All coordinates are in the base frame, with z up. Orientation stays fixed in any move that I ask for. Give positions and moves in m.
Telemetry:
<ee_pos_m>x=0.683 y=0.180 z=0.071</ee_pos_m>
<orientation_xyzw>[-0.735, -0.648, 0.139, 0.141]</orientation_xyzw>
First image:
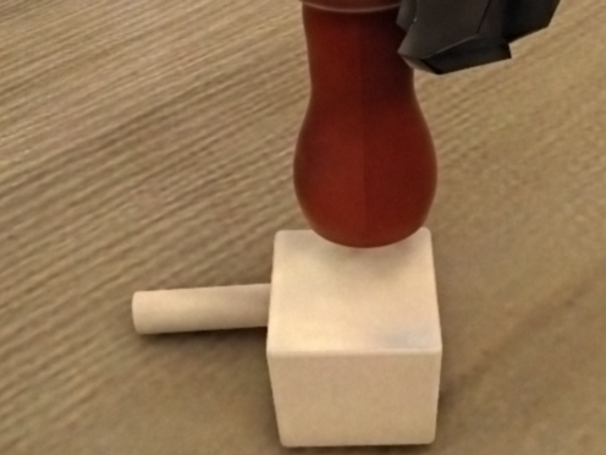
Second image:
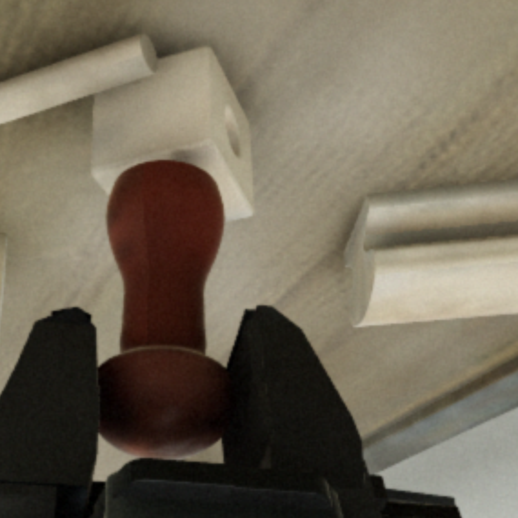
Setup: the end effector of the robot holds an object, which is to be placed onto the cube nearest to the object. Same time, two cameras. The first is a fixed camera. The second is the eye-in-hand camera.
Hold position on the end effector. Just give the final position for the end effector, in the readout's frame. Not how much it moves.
x=0.683 y=0.180 z=0.071
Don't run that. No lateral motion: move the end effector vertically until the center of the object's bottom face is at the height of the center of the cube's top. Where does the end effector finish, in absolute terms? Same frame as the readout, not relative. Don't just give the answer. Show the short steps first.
Now at x=0.683 y=0.180 z=0.071
Move by x=0.000 y=0.000 z=-0.007
x: 0.683 + 0.000 = 0.683
y: 0.180 + 0.000 = 0.180
z: 0.071 - 0.007 = 0.064
So: x=0.683 y=0.180 z=0.064
